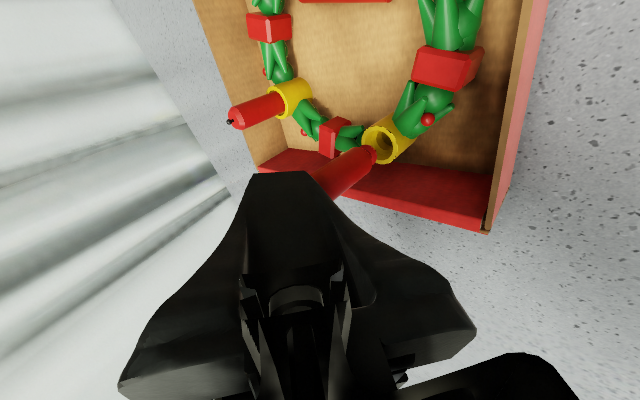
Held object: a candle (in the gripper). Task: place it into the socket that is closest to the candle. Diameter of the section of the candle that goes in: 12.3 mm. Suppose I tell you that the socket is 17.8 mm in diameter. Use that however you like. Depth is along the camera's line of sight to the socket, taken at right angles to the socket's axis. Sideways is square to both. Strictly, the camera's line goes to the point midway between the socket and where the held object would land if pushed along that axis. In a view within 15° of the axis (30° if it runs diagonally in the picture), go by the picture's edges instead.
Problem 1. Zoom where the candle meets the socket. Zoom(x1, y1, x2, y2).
zoom(320, 110, 420, 210)
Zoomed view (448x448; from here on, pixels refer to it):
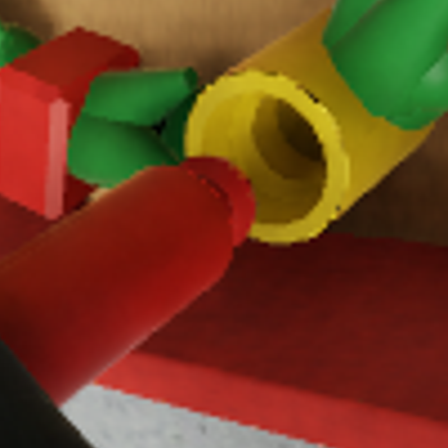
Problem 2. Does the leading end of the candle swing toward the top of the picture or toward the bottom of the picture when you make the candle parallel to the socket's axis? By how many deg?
1 deg up
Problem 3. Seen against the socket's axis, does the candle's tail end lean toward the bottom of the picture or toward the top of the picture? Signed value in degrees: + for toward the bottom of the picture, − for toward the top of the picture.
-1
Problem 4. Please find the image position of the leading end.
[217, 197]
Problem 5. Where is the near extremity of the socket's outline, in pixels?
[310, 123]
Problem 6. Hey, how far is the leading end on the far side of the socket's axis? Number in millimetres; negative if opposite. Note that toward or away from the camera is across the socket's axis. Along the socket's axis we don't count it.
-0.4
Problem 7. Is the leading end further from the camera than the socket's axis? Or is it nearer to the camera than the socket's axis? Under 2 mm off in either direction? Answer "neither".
neither
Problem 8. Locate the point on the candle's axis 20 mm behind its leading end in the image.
[127, 262]
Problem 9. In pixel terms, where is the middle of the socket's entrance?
[261, 160]
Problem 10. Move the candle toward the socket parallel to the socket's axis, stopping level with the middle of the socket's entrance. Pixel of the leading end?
[265, 161]
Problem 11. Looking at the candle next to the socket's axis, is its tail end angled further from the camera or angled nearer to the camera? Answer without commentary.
Nearer
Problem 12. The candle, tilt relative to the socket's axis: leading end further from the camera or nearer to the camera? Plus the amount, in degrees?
4 deg further
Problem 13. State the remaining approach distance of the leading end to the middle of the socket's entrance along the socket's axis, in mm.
11.5 mm
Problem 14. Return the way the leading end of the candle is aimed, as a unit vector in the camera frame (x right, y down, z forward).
[0.63, -0.48, 0.61]
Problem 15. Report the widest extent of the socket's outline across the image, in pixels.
142
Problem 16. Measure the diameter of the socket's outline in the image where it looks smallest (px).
116
